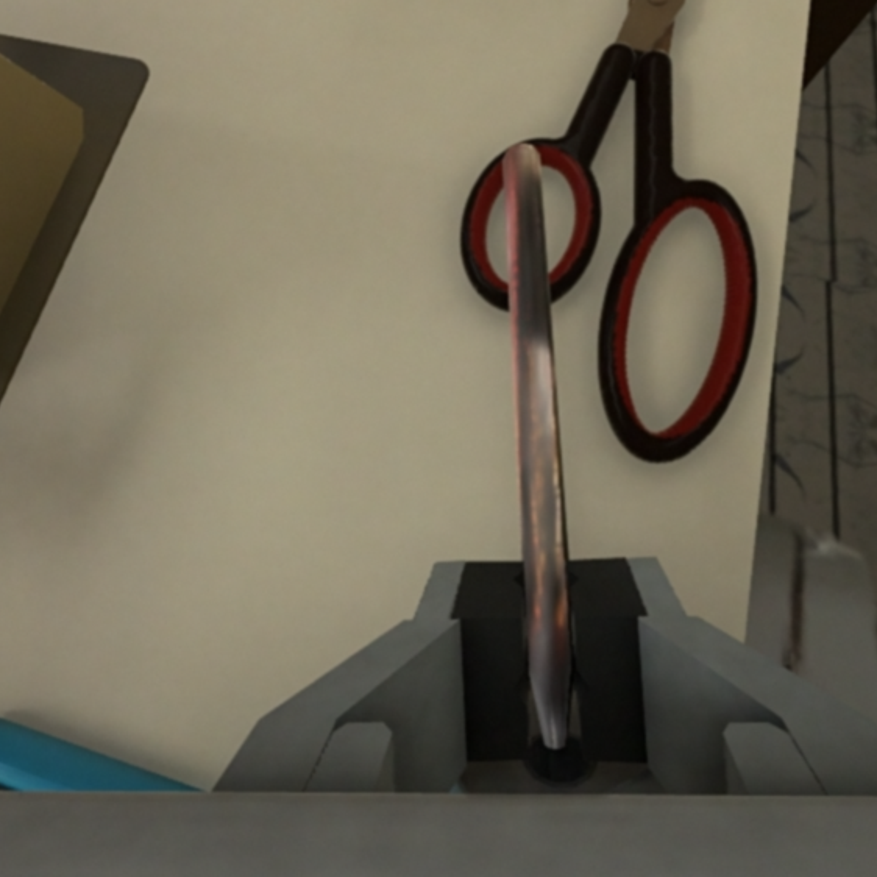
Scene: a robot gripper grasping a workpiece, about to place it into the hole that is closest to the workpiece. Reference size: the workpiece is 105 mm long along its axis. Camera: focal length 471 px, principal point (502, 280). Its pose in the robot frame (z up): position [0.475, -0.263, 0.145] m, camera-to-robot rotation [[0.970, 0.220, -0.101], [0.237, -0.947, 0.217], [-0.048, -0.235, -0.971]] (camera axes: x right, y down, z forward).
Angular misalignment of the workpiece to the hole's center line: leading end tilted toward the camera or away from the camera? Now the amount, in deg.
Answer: toward, 7.2 deg
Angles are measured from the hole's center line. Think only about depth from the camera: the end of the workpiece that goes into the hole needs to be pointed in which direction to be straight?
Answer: Away from the camera
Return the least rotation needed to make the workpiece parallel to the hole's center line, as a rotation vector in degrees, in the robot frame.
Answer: [7, 2, 0]
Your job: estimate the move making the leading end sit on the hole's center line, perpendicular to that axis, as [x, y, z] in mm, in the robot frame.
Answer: [0.3, 0.1, 0.4]
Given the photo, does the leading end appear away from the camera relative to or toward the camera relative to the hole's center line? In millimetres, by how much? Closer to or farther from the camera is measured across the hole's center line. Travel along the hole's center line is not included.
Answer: away, 0.4 mm
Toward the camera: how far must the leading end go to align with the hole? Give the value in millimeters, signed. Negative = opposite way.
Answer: 0.4
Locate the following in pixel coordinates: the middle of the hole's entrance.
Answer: (558, 756)
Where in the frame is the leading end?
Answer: (555, 742)
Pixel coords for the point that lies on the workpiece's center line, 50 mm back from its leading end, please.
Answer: (534, 397)
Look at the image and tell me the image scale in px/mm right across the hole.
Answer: 6.9
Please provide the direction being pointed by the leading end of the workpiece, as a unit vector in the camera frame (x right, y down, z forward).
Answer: [0.04, 0.93, -0.36]
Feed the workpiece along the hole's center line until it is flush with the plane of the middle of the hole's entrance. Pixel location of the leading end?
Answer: (556, 754)
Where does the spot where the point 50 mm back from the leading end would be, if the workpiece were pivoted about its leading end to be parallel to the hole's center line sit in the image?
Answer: (534, 394)
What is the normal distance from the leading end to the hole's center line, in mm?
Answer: 0.5 mm
